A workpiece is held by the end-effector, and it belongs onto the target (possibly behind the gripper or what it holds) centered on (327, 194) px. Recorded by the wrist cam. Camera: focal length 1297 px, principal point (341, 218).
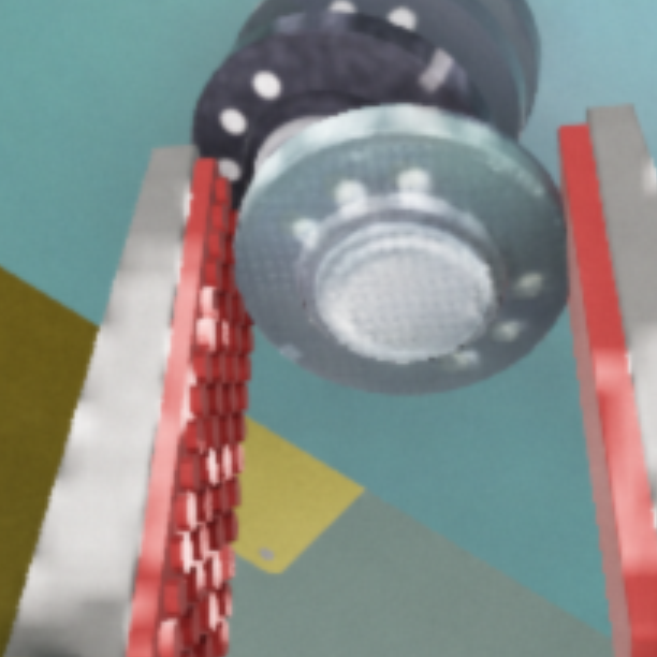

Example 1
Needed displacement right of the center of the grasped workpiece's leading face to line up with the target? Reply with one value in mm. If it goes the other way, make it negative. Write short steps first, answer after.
Leading end at (402, 244), target at (327, 194)
Gap along the axis ≈ 3.9 mm
Pushed straight on, it lands at (410, 223)
Its miss has a component of 87.8 px right
Scale that way ≈ 8.94 px/mm
Offset = 87.8 / 8.94 = 9.8 mm
Answer: -9.8
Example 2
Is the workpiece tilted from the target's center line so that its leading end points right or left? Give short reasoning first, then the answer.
Leading end at (402, 244)
10 mm back along its center line: (400, 303)
If it were straight, that would be at (381, 301)
The difference has a component of 18.4 px right
At about 9.71 px/mm, that's 18.4 / 9.71 = 1.9 mm
Its rear end leans asin(1.9 / 10) = 11° that way, so its leading end points left
Answer: Left
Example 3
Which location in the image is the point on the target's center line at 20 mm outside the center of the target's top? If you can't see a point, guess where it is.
(275, 305)
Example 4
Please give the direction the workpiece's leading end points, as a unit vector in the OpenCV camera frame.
[0.06, -0.59, 0.80]
